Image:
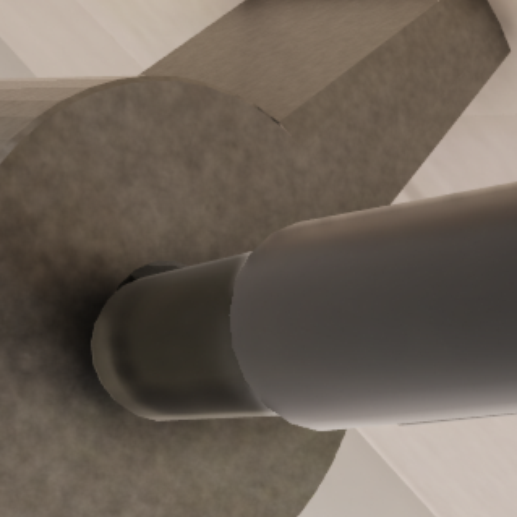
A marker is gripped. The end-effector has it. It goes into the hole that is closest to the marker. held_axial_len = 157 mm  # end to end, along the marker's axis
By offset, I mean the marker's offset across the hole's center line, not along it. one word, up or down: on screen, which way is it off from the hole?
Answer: down

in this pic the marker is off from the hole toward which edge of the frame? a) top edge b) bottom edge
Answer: b

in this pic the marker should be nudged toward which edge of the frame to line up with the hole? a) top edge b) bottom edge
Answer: a

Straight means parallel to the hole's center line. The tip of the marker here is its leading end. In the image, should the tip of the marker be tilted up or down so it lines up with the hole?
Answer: up

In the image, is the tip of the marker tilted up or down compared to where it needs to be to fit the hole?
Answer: down

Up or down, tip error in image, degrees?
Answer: Down 6.0°

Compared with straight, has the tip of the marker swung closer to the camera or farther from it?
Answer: farther

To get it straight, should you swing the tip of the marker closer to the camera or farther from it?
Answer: closer

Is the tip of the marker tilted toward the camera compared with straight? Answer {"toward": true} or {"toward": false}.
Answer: {"toward": false}

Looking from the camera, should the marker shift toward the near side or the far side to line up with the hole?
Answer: Far side
